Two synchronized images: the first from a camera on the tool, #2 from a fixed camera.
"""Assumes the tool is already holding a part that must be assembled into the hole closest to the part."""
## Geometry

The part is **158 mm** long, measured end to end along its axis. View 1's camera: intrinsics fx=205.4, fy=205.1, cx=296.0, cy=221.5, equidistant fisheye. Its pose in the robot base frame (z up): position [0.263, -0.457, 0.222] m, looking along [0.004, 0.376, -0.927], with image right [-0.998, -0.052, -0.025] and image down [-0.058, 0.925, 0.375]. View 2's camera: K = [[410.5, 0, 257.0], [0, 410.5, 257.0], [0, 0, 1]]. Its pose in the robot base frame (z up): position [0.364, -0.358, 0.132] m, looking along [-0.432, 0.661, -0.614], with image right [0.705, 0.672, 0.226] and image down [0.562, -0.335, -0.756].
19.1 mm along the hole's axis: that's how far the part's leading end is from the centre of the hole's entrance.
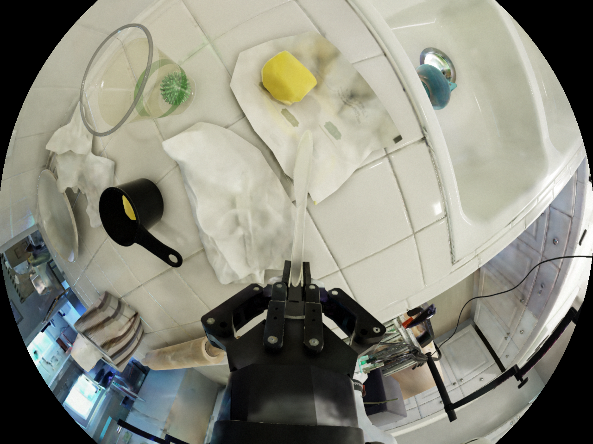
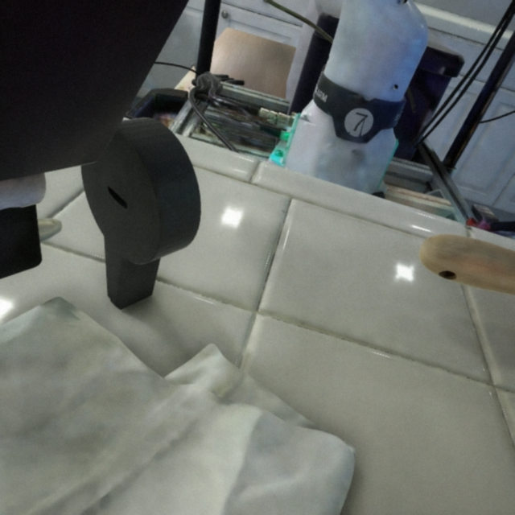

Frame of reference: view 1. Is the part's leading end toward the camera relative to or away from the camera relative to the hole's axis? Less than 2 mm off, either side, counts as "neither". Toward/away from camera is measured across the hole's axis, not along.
away

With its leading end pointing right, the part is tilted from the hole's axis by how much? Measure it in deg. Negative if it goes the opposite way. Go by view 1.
-1

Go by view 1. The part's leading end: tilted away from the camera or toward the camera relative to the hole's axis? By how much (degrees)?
toward, 1°

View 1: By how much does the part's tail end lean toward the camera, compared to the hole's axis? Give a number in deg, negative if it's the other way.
-1

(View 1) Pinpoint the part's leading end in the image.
(294,286)

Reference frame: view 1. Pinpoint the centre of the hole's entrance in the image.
(293,301)

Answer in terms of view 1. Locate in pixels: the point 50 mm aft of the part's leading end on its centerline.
(298,245)

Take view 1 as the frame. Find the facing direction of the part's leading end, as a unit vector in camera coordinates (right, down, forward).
[-0.07, 0.93, 0.35]

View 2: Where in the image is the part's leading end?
(61,223)

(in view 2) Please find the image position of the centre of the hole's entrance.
(117,197)

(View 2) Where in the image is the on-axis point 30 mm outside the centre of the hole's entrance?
(22,223)

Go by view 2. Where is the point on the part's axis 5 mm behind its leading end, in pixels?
(44,228)

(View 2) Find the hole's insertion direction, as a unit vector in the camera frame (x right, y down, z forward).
[0.67, -0.33, 0.66]

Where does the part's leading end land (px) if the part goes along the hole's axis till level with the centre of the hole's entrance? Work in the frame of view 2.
(116,207)

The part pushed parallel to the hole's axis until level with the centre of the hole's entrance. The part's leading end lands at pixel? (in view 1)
(294,298)
